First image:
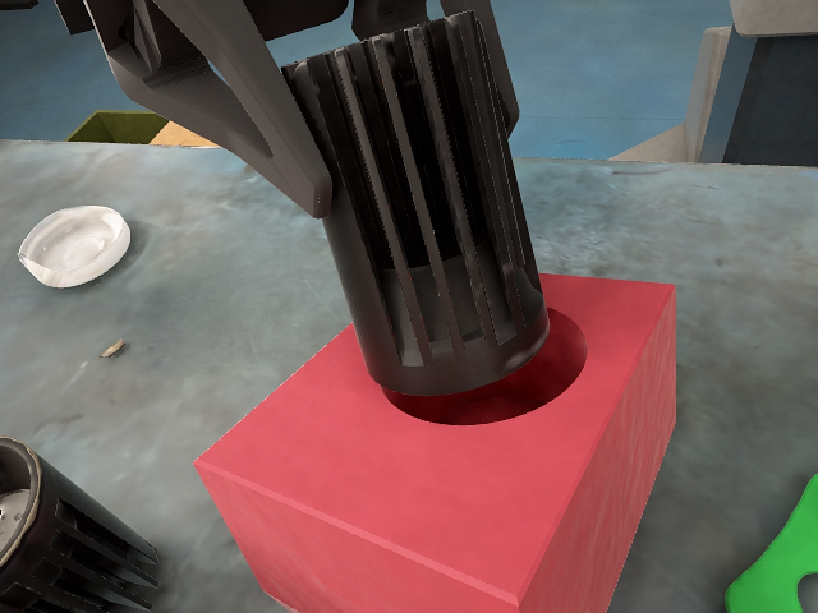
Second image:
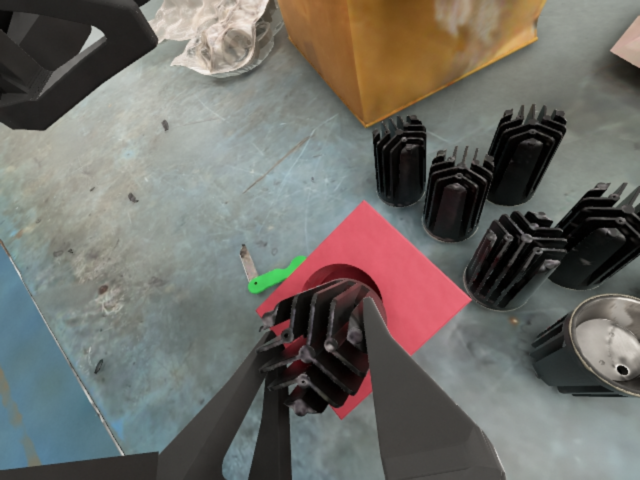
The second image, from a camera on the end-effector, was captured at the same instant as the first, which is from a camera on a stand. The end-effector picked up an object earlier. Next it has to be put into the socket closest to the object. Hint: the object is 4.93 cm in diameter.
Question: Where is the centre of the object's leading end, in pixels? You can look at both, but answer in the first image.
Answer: (455, 339)
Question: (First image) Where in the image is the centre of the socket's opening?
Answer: (479, 354)
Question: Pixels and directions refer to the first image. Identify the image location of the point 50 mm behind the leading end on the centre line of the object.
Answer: (406, 154)
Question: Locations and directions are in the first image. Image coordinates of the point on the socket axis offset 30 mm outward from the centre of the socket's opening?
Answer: (458, 249)
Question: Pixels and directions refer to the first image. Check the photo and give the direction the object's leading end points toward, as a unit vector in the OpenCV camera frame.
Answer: [0.26, 0.87, 0.43]
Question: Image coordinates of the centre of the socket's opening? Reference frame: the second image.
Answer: (339, 306)
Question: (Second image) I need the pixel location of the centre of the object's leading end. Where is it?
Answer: (345, 319)
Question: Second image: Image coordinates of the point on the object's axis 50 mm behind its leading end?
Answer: (324, 338)
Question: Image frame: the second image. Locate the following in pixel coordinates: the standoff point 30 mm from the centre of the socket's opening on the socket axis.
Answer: (326, 310)
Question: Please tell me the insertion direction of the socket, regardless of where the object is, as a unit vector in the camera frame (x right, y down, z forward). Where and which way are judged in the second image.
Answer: [0.29, 0.14, 0.95]
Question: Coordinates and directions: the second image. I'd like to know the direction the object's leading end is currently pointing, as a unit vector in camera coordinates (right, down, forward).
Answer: [0.27, 0.08, 0.96]
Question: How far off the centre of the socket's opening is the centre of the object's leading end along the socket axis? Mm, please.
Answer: 2 mm
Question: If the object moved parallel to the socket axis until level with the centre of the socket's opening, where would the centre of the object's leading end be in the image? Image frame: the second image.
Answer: (345, 319)
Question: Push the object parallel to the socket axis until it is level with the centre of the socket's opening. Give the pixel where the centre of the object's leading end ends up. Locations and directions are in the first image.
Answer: (456, 344)
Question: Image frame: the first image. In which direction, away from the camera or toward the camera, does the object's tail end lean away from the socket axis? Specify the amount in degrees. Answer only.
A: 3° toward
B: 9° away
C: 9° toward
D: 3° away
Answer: D
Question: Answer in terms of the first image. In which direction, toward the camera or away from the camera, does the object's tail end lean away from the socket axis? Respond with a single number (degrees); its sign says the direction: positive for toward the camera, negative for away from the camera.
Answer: -3
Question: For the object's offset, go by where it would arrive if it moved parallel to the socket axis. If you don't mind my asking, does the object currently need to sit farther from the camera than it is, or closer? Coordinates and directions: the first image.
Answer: closer
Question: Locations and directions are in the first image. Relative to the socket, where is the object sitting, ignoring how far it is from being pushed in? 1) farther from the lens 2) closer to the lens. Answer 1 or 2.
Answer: 1
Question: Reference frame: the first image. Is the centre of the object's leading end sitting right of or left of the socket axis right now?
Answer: Left
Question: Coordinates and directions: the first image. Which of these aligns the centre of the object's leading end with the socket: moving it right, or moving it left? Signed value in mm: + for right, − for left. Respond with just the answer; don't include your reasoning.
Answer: 5
